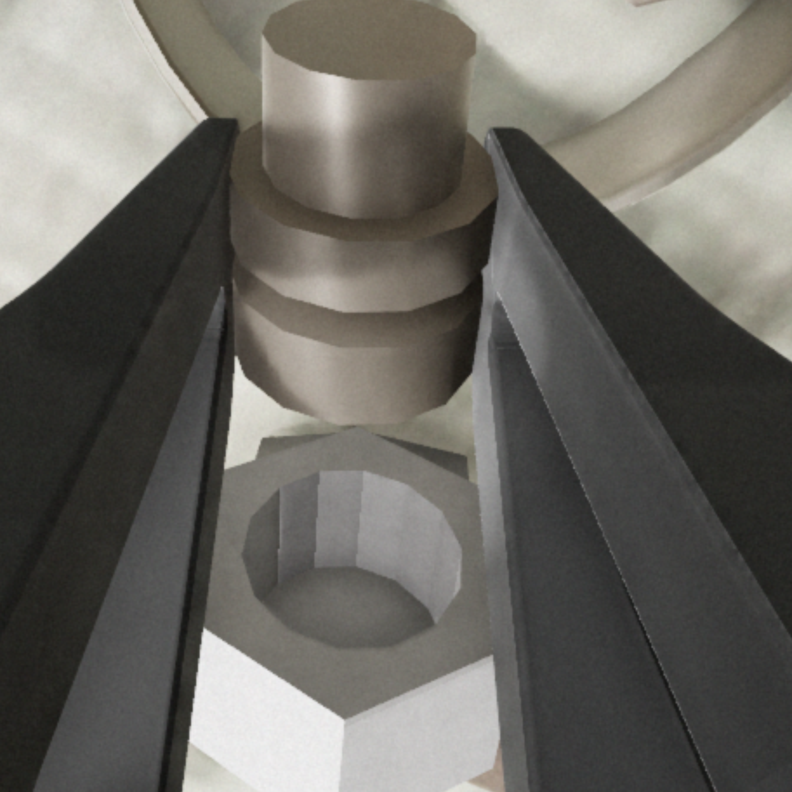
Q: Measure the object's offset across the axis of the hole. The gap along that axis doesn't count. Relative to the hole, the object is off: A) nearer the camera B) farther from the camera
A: A

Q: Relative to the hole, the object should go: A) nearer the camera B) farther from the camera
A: B

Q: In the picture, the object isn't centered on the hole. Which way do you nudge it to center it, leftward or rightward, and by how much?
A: Rightward, 2 mm

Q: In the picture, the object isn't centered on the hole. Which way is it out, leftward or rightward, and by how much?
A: Leftward, 2 mm

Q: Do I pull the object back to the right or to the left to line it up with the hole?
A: right

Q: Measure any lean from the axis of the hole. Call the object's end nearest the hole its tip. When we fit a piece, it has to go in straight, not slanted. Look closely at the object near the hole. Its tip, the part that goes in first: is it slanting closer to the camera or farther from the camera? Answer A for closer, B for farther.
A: B

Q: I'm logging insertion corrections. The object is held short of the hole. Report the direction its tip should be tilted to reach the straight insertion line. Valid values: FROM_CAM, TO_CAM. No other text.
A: TO_CAM

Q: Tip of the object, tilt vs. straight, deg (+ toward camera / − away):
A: -2°
